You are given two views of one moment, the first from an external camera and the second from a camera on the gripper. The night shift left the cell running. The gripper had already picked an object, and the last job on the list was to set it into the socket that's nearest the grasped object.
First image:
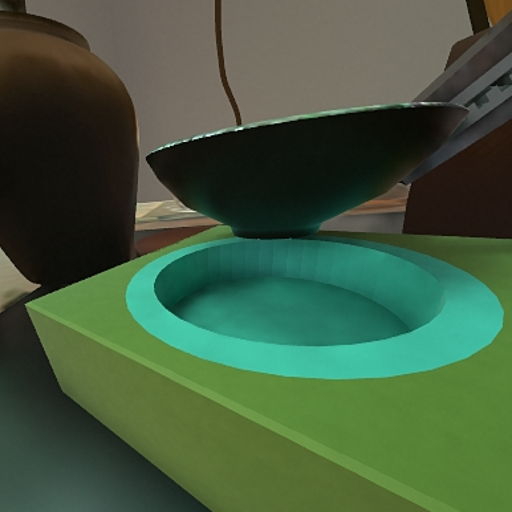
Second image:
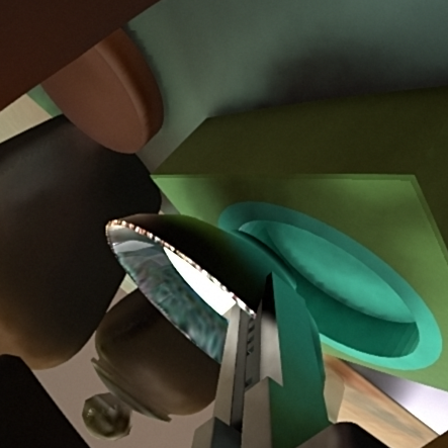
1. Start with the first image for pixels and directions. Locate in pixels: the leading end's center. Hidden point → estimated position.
(273, 231)

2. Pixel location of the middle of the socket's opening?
(276, 271)

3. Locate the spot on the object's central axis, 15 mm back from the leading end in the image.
(276, 185)

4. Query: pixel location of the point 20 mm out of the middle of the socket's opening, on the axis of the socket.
(282, 197)

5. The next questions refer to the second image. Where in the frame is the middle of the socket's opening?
(322, 295)

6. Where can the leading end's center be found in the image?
(260, 261)

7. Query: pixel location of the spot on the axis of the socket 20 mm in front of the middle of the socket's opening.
(290, 342)

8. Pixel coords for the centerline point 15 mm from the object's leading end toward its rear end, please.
(231, 295)

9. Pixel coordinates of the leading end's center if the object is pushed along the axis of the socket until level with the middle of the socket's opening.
(270, 248)

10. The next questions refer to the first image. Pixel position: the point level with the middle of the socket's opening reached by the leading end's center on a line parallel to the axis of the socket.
(272, 247)

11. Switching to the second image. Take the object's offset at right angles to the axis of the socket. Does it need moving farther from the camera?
Yes.

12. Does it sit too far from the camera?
No.

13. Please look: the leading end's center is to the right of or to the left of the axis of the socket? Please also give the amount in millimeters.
left, 23.4 mm

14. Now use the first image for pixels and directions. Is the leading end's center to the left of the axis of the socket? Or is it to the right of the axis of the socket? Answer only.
left
